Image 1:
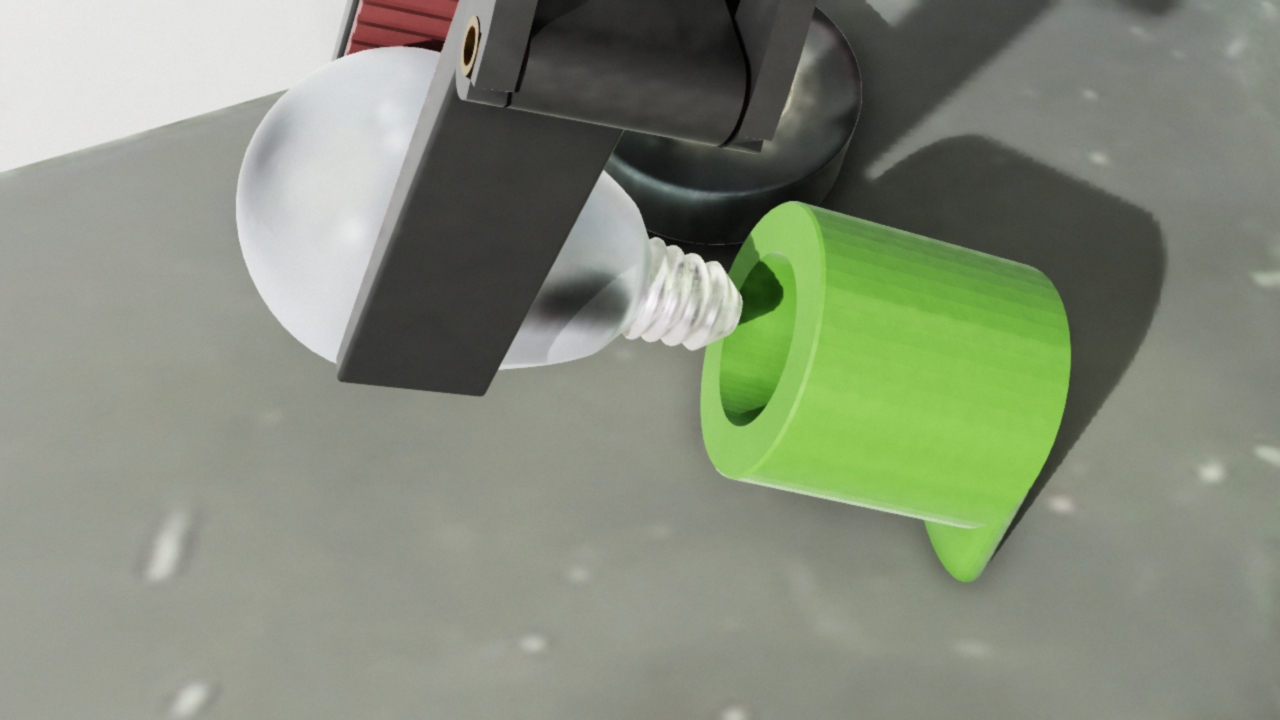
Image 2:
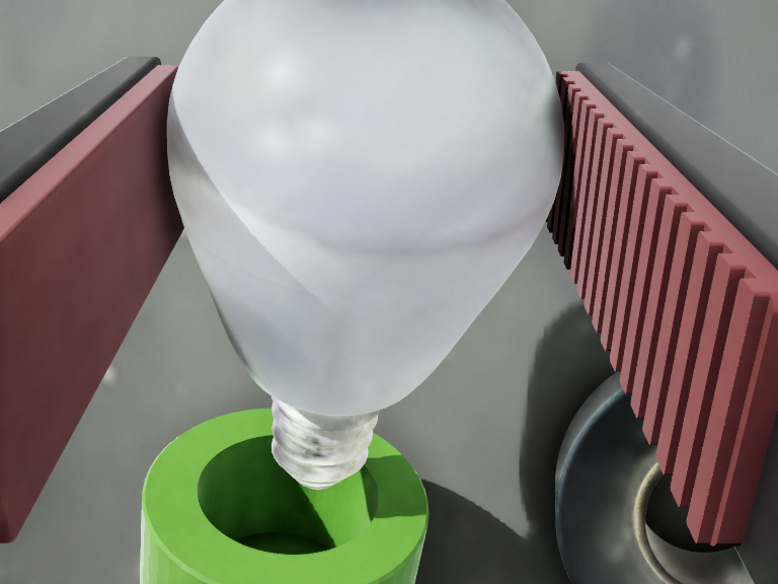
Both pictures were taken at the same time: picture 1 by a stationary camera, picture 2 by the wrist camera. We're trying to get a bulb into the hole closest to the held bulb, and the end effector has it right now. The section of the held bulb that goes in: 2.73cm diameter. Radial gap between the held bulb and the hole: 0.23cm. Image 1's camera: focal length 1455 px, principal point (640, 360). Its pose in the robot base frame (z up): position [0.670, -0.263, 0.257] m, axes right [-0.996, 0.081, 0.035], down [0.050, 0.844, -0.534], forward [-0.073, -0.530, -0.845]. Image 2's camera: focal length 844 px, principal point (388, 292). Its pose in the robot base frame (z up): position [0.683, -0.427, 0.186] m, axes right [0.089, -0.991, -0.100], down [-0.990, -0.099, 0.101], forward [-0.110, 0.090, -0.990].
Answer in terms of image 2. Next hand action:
Tilt the bulb's back end 4° away from the camera, pivoting on its leading end. Shift the bulb 4 mm left. Then push it straight in.
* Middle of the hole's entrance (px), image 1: (756, 338)
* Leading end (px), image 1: (737, 315)
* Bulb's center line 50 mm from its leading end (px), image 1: (470, 234)
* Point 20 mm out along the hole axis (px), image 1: (650, 312)
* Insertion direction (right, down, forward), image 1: [0.93, 0.22, 0.30]
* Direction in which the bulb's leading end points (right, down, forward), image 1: [0.90, 0.26, 0.34]
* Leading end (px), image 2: (315, 477)
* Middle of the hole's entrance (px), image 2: (289, 489)
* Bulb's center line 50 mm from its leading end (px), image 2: (352, 221)
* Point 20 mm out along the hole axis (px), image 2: (301, 394)
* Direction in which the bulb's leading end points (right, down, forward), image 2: [-0.15, 0.85, 0.50]
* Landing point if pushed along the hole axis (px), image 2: (313, 492)
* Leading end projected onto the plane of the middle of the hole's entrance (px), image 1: (754, 320)
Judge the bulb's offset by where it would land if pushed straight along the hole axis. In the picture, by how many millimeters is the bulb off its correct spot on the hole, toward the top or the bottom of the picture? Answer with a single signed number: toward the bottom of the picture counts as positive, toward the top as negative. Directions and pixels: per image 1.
-3 mm
